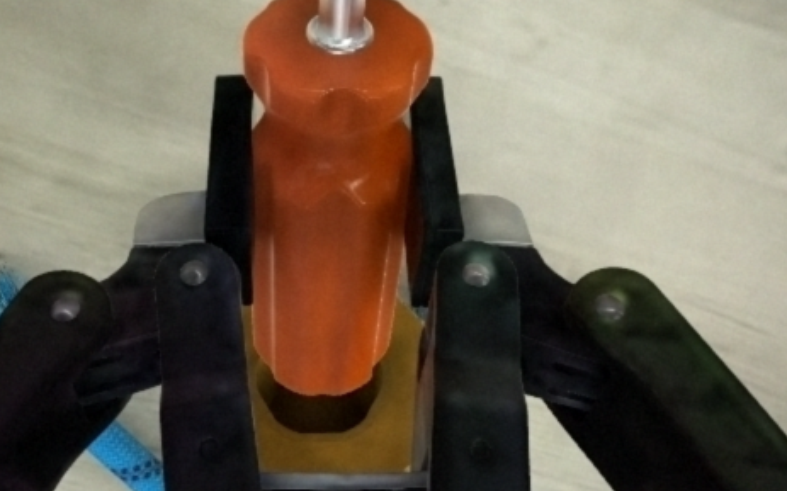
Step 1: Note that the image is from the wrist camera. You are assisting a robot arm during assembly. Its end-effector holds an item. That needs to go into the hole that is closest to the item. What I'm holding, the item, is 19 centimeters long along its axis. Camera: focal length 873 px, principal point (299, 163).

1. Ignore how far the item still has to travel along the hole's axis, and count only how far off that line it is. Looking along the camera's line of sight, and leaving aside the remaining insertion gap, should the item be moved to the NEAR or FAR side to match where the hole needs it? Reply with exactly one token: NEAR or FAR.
FAR
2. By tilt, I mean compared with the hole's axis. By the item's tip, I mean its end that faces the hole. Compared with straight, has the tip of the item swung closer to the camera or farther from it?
closer
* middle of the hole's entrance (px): (318, 374)
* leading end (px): (320, 346)
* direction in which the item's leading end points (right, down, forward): [-0.02, 0.72, 0.70]
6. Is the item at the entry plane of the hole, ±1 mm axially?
no
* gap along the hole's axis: 19 mm
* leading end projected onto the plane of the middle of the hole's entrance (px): (318, 385)
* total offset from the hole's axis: 3 mm
